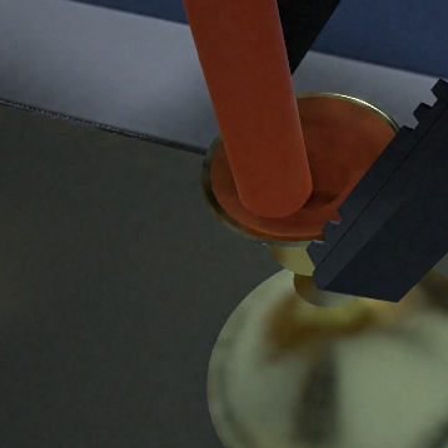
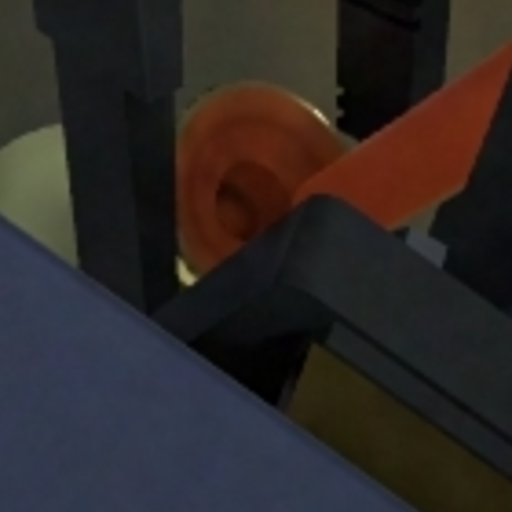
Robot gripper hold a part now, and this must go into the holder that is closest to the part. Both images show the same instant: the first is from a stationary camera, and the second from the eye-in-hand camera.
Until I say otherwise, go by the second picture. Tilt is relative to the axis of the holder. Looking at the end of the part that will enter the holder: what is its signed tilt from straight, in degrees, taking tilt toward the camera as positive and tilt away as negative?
-2°

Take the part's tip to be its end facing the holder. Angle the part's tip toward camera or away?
toward

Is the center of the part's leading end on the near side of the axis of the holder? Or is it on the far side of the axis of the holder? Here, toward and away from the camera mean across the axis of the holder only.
Far side

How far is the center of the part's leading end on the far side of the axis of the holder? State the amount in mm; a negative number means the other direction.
5.8

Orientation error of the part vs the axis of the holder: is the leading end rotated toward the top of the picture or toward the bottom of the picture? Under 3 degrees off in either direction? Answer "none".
none

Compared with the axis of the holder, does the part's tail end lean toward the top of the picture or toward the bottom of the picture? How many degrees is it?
1 degree up

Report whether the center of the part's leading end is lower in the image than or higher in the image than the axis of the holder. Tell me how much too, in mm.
7.1 mm lower
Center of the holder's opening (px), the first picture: (306, 160)
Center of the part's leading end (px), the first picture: (276, 193)
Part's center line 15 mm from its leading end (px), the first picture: (259, 121)
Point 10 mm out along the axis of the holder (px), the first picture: (296, 116)
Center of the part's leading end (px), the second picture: (323, 218)
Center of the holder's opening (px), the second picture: (268, 192)
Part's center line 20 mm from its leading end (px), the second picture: (389, 177)
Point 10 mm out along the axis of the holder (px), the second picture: (300, 172)
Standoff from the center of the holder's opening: 1.3 mm
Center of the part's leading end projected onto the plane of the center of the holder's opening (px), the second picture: (319, 220)
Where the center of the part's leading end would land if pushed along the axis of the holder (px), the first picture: (278, 199)

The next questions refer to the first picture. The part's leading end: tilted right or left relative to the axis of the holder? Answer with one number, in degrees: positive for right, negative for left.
-1
